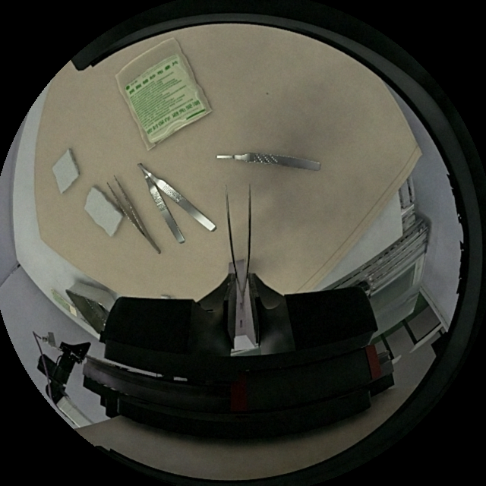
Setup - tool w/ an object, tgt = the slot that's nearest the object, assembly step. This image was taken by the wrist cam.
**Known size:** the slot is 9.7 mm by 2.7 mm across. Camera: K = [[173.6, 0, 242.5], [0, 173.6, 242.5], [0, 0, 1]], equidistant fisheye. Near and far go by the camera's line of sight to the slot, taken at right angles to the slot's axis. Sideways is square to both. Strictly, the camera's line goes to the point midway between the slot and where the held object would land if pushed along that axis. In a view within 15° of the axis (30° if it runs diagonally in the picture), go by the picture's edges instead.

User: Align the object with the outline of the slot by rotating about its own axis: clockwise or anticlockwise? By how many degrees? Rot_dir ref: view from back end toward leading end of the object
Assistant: Can't tell exactly from this view: probably between 24° clockwise and 15° anticlockwise. A closer look or another angle would help.
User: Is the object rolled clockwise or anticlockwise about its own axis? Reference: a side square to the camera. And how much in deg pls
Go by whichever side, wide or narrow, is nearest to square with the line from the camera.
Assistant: Hard to tell from this view: somewhere between 29° clockwise and 10° anticlockwise. I'd look again from closer, or from another side.
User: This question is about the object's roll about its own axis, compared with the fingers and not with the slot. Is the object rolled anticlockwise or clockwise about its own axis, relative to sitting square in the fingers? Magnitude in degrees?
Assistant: Unclear from this view: somewhere between 27° clockwise and 12° anticlockwise. I'd look again from closer, or from another side.
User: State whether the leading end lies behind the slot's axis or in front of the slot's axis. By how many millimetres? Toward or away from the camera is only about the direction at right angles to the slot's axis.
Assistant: In front, 7 mm
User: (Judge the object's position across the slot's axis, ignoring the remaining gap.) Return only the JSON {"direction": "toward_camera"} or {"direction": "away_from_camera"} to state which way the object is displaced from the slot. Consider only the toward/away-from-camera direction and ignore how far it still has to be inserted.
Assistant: {"direction": "toward_camera"}
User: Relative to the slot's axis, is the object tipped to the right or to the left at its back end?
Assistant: Right
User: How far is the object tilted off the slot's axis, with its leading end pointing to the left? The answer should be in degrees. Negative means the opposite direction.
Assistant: +11
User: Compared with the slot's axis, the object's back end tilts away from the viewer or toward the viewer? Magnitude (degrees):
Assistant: Toward, 15°
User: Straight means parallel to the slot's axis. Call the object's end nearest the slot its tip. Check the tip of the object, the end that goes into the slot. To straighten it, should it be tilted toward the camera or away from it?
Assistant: Toward the camera
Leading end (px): (243, 309)
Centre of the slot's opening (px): (240, 306)
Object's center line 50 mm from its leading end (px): (241, 284)
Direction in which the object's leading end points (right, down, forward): [0.02, 0.75, 0.67]
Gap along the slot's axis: 1 mm
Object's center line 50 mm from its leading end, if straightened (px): (226, 278)
